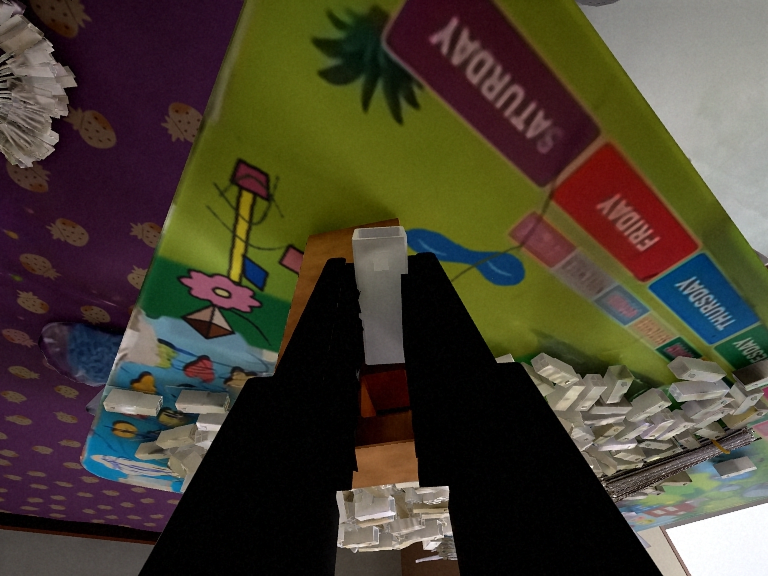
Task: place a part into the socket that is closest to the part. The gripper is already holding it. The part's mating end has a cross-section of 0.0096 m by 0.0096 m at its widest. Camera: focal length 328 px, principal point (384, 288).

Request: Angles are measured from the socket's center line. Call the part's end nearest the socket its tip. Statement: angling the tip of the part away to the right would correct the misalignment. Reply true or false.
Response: true
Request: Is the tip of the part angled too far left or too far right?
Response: Too far left
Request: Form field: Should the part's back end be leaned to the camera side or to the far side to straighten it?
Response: The back end should be leaned 16° to the camera side.
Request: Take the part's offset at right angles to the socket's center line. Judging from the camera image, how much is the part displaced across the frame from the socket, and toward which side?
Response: 3.0 mm toward the right
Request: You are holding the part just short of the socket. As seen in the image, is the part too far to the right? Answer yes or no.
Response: Yes
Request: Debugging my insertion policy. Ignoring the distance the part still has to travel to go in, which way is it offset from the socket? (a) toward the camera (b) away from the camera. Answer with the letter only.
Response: b
